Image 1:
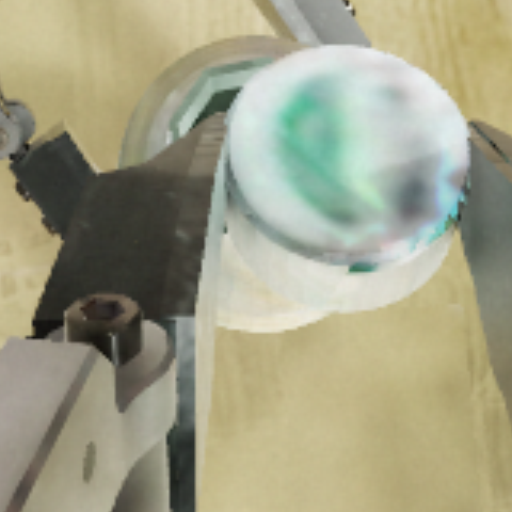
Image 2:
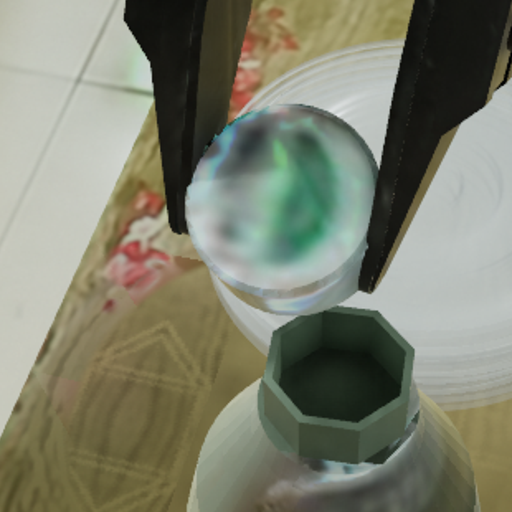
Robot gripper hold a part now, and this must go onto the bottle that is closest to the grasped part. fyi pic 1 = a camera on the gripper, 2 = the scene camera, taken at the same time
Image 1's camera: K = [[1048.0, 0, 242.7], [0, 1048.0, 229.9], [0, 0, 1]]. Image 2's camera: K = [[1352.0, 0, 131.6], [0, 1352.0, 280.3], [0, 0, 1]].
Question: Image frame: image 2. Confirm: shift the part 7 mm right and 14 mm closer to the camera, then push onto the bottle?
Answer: No. Swing the part's top 9° right and 22° farther from the camera, pivoting on its leading end. Then make that move, and slide it straight on.
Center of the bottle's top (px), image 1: (252, 138)
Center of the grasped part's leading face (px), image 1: (338, 204)
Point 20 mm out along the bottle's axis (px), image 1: (249, 116)
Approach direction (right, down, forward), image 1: [0.02, 0.06, 1.00]
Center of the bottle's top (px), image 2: (339, 364)
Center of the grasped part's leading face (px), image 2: (295, 223)
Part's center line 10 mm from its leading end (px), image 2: (285, 204)
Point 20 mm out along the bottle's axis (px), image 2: (341, 292)
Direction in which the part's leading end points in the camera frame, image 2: [0.27, 0.25, 0.93]
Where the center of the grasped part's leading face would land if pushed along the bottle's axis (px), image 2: (296, 292)
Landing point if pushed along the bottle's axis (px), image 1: (329, 215)
